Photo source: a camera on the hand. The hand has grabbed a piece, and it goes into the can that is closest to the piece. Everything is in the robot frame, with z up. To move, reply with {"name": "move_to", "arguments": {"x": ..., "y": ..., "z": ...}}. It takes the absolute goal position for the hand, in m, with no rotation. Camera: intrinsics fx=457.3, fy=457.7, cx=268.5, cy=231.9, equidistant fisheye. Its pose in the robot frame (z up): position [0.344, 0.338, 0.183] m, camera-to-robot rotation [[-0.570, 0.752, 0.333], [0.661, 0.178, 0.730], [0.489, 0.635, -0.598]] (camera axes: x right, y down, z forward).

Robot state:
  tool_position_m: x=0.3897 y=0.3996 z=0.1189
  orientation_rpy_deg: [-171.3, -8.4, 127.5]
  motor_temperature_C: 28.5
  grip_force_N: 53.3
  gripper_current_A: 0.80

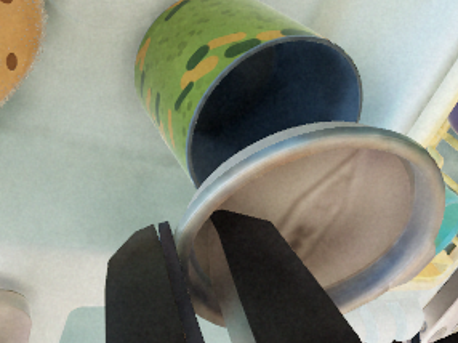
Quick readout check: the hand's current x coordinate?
0.3897
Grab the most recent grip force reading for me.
53.3 N
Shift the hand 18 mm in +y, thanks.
{"name": "move_to", "arguments": {"x": 0.3897, "y": 0.4176, "z": 0.1189}}
